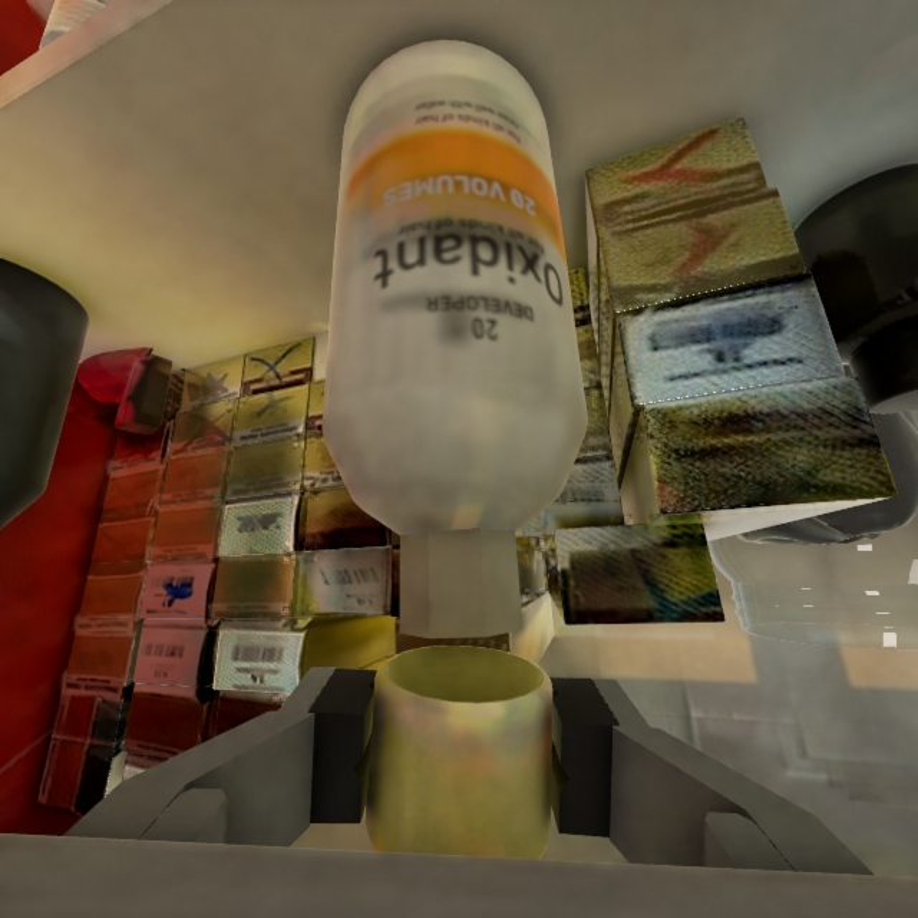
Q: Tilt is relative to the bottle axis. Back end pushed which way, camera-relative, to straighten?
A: Toward the camera.

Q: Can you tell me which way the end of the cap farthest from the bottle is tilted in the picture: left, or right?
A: Left

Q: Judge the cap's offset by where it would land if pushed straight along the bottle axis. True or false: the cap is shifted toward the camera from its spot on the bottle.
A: True

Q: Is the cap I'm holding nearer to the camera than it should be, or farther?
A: It's nearer than it should be.

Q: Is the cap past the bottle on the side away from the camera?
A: No
